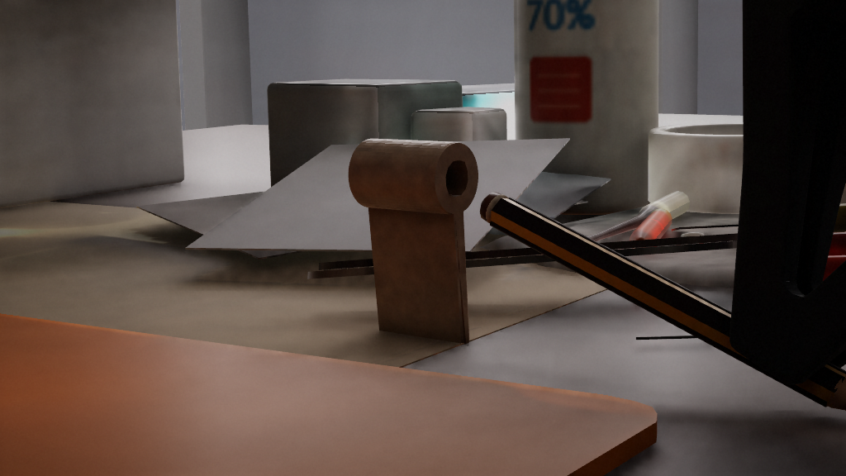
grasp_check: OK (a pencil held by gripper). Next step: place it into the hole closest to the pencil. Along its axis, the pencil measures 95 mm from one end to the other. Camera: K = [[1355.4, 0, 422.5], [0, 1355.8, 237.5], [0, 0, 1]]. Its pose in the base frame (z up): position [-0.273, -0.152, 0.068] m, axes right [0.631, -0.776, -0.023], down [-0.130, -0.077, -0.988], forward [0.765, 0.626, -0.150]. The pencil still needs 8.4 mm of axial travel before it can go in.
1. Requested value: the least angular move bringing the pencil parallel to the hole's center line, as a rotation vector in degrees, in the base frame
[-19, 0, 4]
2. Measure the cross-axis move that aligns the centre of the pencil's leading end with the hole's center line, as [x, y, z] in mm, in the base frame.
[0.7, 0.0, 5.0]
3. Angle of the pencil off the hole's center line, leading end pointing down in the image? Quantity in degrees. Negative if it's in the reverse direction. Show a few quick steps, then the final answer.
Leading end at (486, 204)
50 mm back along its center line: (678, 305)
If it were straight, that would be at (701, 220)
The difference has a component of 86.8 px down in the image
At about 5.3 px/mm, that's 86.8 / 5.3 = 16.4 mm
Its tail end leans asin(16.4 / 50) = 19° that way, so its leading end points up in the image
Answer: -19
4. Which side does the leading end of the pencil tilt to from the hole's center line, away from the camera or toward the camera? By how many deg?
away, 1°
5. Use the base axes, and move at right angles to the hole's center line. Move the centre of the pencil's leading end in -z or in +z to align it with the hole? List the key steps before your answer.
Move down in the image ≈ -5.0 mm, along [-0.15, 0.00, -0.99]
Move away from the camera ≈ 0.0 mm, along [0.99, 0.00, -0.15]
z: -5.0 × -0.99 + 0.0 × -0.15 = 5.0 mm
Answer: +z
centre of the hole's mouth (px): (456, 178)
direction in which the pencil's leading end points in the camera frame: [-0.70, -0.40, 0.60]
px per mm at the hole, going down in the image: 4.7
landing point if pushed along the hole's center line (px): (455, 201)
